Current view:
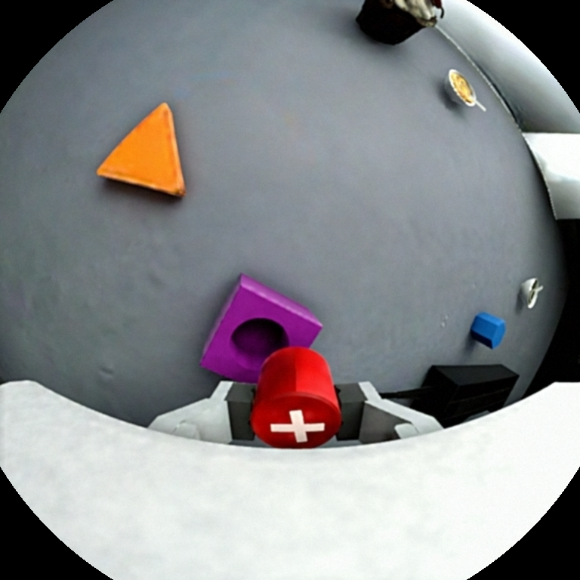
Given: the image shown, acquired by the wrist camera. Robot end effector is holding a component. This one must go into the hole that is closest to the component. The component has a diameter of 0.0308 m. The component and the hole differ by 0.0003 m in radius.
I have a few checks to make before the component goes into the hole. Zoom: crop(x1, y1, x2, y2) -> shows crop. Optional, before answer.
crop(220, 290, 410, 480)
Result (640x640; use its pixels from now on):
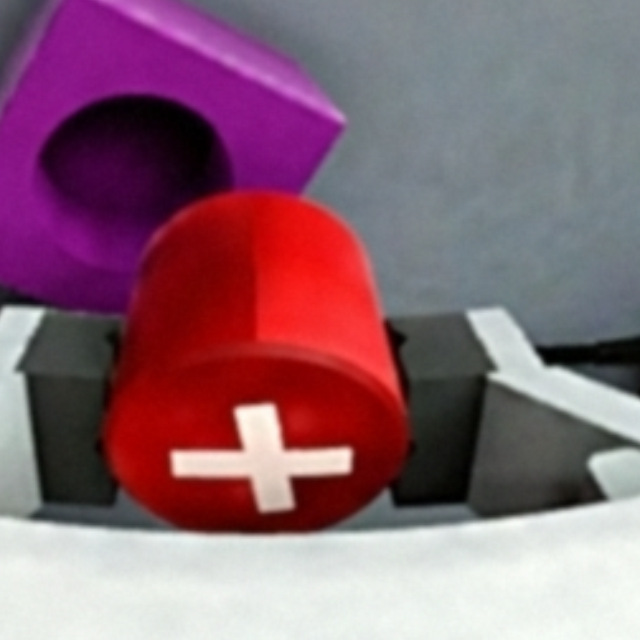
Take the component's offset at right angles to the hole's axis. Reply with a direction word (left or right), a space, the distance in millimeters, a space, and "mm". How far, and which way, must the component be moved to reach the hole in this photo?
left 12.4 mm
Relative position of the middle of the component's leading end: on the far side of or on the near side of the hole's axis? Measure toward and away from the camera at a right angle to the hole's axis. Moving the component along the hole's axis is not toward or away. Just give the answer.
far side
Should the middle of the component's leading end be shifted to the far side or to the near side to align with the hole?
near side
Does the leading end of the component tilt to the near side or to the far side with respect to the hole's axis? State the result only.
far side
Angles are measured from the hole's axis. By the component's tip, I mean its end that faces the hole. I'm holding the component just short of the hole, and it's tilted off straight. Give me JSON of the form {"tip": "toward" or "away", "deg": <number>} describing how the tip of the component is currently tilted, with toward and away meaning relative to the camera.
{"tip": "away", "deg": 3}
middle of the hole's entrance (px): [133, 187]
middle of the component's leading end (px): [253, 289]
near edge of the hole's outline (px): [106, 97]
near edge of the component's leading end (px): [229, 189]
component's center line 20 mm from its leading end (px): [254, 390]
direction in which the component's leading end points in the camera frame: [0.01, -0.25, 0.97]
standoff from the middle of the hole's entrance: 24.7 mm
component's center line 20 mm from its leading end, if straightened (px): [293, 388]
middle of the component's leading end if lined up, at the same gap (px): [150, 277]
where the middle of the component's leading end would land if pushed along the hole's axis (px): [219, 200]
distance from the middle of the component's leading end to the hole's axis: 13.9 mm
